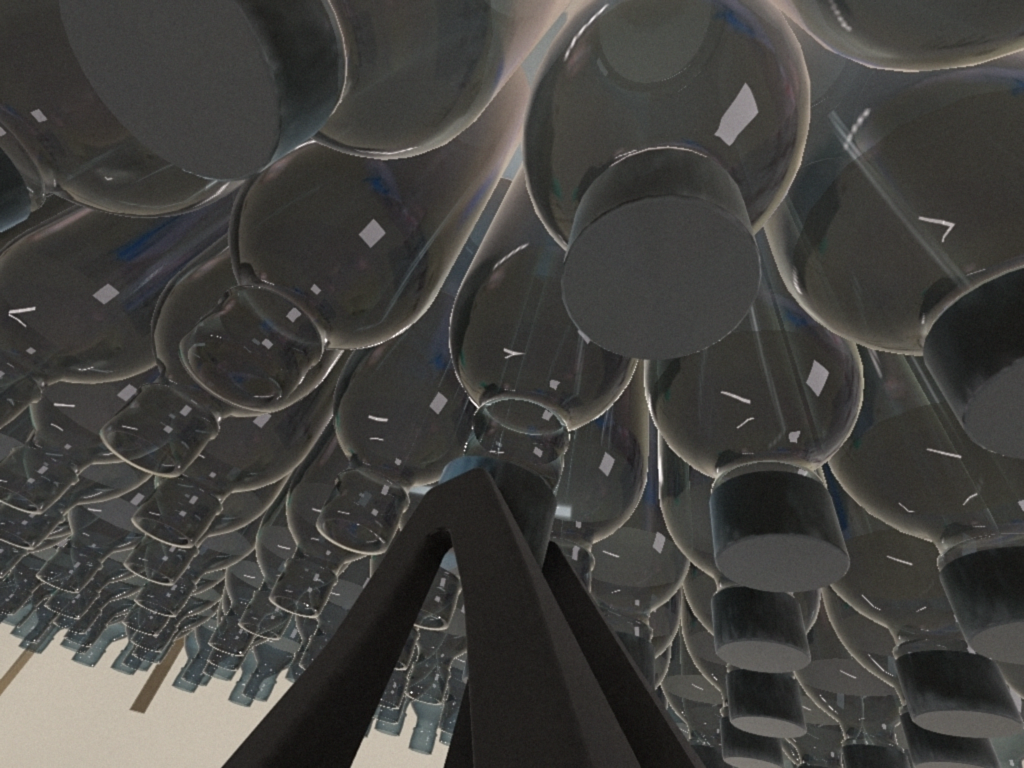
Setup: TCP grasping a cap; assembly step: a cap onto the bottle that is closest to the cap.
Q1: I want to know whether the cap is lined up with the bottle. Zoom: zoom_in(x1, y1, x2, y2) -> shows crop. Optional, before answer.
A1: zoom_in(390, 320, 590, 520)
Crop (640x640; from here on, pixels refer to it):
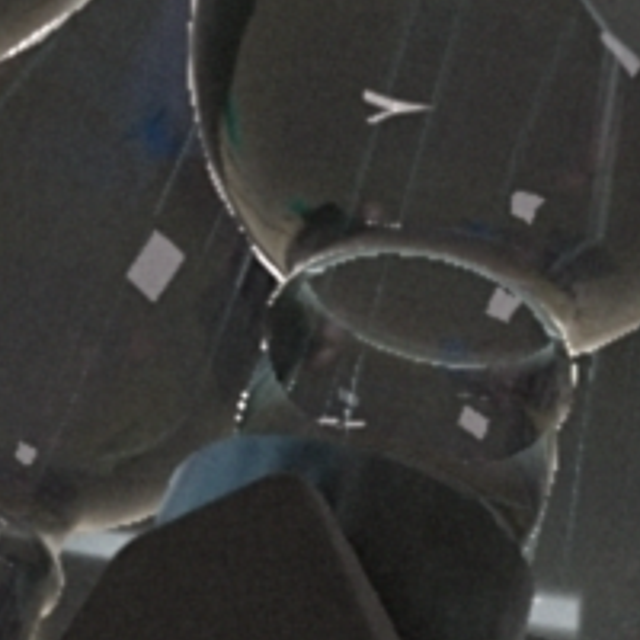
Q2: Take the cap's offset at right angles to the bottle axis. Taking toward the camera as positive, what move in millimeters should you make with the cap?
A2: -2.5 mm
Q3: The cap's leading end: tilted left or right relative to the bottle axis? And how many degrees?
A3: Right, 4 deg
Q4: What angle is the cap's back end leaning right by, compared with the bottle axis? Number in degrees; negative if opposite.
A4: -4
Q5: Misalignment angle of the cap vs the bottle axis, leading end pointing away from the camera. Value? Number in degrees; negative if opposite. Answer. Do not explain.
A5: -4
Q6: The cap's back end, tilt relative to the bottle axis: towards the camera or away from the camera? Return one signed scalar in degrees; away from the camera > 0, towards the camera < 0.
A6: 4
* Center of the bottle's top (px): (375, 528)
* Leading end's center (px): (348, 549)
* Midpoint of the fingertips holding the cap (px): (340, 637)
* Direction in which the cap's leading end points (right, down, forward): [0.27, -0.72, 0.64]
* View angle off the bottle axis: 57 deg
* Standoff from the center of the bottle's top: 4.0 mm
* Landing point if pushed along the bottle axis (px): (360, 505)
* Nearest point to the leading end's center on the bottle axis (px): (364, 572)
